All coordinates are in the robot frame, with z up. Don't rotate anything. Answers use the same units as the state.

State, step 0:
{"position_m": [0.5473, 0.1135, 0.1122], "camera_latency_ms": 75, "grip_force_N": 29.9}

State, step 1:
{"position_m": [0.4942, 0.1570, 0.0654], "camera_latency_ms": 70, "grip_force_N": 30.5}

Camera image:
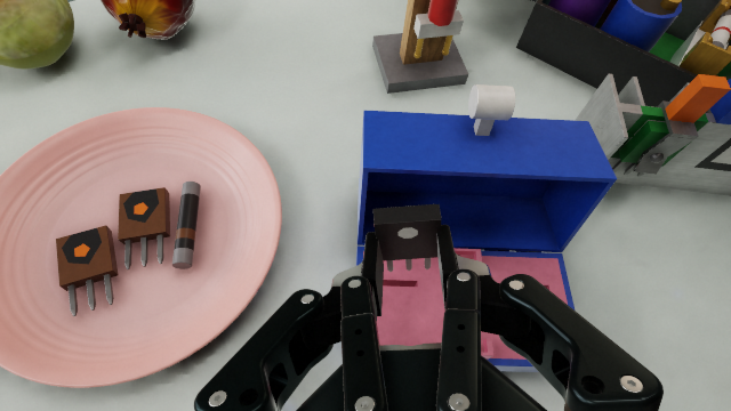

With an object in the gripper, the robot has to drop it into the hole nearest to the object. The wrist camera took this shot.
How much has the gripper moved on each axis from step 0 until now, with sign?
[-0.0531, 0.0435, -0.0468]
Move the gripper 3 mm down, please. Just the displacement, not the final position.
[0.0000, 0.0000, -0.0030]
